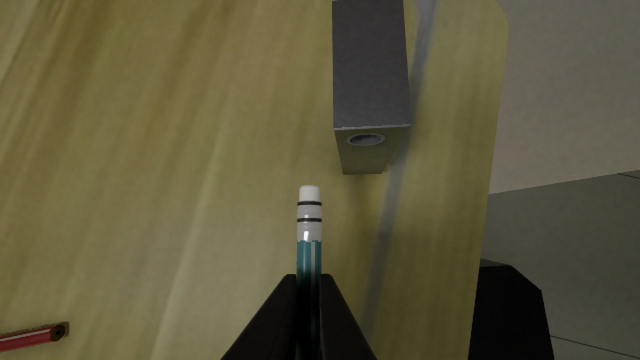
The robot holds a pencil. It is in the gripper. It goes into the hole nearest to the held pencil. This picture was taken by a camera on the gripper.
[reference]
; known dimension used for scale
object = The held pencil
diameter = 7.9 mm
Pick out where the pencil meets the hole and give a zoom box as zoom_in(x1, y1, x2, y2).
zoom_in(200, 60, 450, 310)
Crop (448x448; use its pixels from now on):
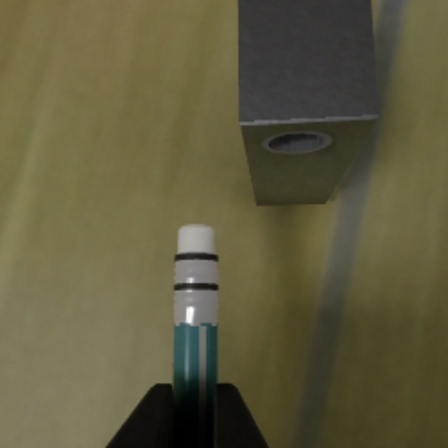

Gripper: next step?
Tilt the pencil's tail end 4 degrees away from the viewer, pivoting on its leading end. Shift the pencil 18.4 mm to the right and 2.1 mm toward the viewer. Then slide it straight in.
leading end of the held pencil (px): (196, 227)
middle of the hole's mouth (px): (296, 143)
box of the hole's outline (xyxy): [268, 133, 325, 151]
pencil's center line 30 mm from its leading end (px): (195, 402)
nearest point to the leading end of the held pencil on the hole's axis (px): (299, 224)
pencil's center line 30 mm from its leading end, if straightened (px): (195, 400)
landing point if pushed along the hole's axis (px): (197, 149)
